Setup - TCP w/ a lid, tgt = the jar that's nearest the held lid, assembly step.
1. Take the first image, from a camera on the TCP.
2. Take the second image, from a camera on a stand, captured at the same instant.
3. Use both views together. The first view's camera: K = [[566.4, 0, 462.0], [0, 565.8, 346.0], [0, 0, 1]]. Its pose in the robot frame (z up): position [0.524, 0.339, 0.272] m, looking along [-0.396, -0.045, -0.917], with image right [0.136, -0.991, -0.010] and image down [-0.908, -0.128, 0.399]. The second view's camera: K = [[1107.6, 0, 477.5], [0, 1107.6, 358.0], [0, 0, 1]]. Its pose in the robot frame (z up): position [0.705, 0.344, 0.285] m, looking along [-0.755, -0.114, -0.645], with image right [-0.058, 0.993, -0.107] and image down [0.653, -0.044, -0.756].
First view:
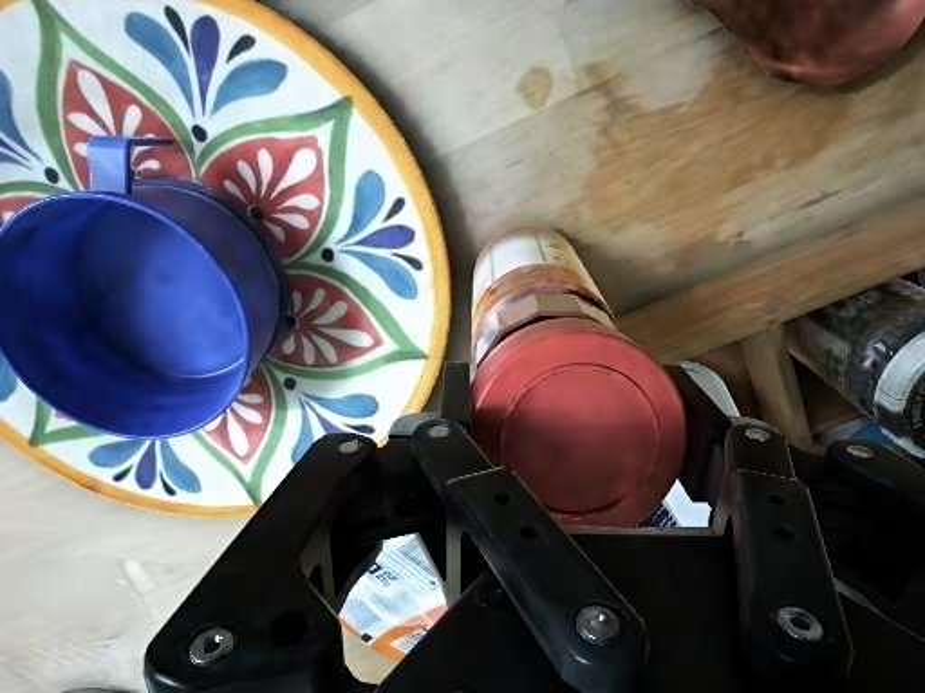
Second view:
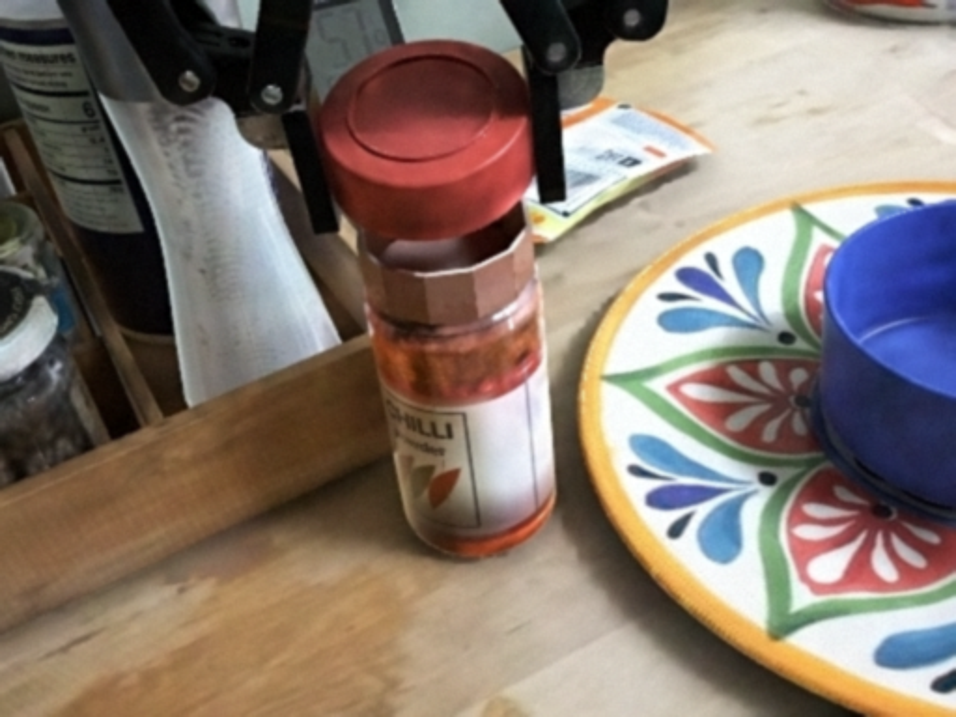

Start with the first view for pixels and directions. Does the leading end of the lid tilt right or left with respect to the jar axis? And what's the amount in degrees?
left, 5°

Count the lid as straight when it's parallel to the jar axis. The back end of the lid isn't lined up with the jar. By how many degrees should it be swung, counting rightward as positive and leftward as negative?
-5°

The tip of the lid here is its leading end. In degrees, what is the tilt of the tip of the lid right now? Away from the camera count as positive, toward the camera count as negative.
+13°
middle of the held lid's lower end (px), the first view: x=564, y=417
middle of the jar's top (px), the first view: x=554, y=384
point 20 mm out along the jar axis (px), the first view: x=564, y=417
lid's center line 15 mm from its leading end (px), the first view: x=575, y=435
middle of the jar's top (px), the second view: x=442, y=223
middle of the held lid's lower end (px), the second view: x=432, y=163
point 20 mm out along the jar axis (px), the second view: x=433, y=160
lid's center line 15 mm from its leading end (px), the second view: x=424, y=120
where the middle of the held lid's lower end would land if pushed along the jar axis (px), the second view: x=441, y=221
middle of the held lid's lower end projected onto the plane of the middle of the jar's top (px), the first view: x=555, y=386

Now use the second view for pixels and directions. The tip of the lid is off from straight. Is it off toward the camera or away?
away
